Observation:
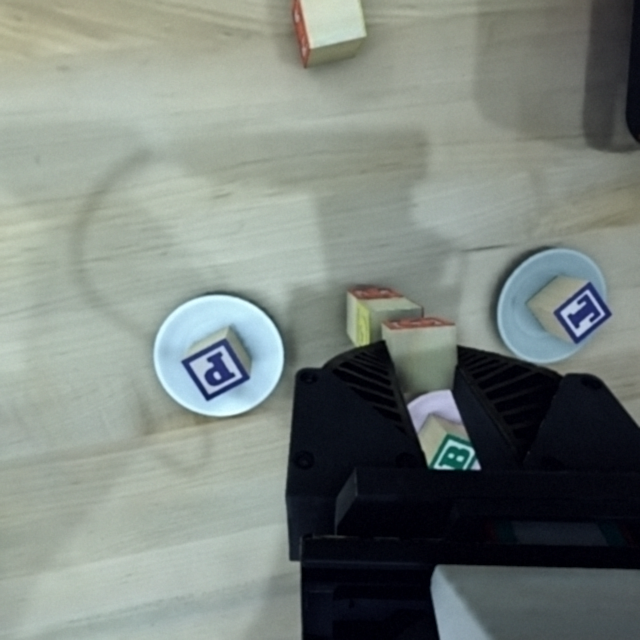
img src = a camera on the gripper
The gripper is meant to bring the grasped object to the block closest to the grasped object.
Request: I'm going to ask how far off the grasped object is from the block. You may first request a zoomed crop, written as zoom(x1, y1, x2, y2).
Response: zoom(350, 250, 500, 400)
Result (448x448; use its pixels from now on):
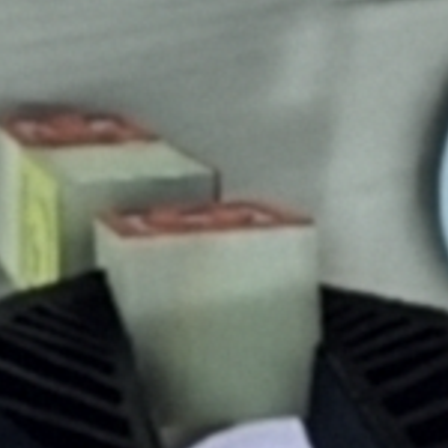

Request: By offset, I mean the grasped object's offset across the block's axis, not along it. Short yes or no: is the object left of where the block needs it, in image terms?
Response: No

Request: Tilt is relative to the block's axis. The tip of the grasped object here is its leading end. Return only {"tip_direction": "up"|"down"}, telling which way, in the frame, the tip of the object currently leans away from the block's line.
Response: {"tip_direction": "down"}

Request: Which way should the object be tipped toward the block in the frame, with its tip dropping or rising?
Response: rising

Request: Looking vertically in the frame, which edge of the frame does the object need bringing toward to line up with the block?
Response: The top edge

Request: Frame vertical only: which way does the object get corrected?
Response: Toward the top

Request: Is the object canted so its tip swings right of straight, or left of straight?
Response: Right

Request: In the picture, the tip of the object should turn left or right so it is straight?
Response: left

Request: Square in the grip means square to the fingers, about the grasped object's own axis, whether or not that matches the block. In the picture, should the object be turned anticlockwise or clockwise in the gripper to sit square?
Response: clockwise

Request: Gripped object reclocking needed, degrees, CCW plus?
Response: -6°

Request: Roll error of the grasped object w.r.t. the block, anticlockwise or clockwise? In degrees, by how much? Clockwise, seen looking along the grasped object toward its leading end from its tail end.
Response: 2° anticlockwise
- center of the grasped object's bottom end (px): (182, 291)
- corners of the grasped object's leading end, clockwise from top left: (93, 212), (261, 199), (269, 369), (103, 381)
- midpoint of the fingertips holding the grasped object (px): (202, 276)
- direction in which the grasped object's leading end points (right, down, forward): [0.01, -0.11, 0.99]
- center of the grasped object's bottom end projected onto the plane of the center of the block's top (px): (168, 279)
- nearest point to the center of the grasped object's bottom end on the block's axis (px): (151, 267)
